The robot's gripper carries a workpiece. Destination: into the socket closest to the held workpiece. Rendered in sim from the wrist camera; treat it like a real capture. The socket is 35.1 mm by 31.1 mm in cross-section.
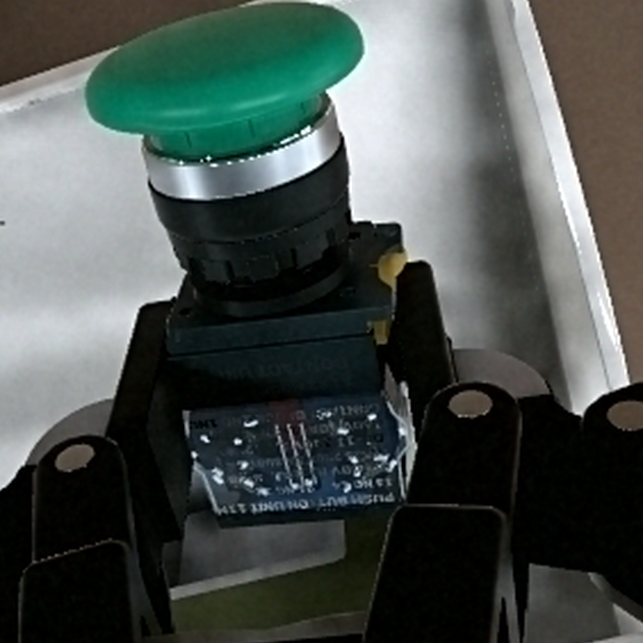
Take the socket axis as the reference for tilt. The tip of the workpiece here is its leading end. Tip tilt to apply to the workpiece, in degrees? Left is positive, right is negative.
-8°
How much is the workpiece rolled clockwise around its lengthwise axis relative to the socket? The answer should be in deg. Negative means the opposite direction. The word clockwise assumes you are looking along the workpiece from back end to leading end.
5
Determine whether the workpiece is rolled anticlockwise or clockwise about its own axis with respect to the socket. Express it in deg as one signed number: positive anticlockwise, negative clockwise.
-5
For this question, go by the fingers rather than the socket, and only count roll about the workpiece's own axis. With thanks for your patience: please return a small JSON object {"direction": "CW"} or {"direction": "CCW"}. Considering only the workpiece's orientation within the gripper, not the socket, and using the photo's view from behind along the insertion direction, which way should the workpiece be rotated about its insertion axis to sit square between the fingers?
{"direction": "CCW"}
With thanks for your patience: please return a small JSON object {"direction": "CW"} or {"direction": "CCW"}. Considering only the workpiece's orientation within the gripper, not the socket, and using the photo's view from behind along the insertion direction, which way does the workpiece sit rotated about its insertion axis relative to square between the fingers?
{"direction": "CW"}
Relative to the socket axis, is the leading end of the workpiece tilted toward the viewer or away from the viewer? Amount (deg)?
1° toward
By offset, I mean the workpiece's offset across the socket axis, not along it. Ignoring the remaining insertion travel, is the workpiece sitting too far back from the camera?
No.
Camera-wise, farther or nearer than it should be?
Nearer
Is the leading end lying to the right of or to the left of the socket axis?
Right
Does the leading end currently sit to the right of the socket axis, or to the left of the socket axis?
Right
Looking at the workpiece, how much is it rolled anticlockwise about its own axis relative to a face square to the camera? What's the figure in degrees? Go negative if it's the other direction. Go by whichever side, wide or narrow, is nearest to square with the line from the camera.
-13
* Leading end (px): (318, 466)
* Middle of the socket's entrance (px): (239, 510)
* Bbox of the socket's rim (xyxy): [148, 435, 328, 593]
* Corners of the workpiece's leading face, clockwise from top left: (244, 423), (408, 408), (407, 516), (219, 530)
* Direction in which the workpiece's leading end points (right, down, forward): [0.20, 0.83, 0.51]
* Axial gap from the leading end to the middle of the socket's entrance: 0.0118 m
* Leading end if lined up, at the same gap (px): (217, 468)
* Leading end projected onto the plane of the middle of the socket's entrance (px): (338, 510)
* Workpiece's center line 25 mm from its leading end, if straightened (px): (272, 361)
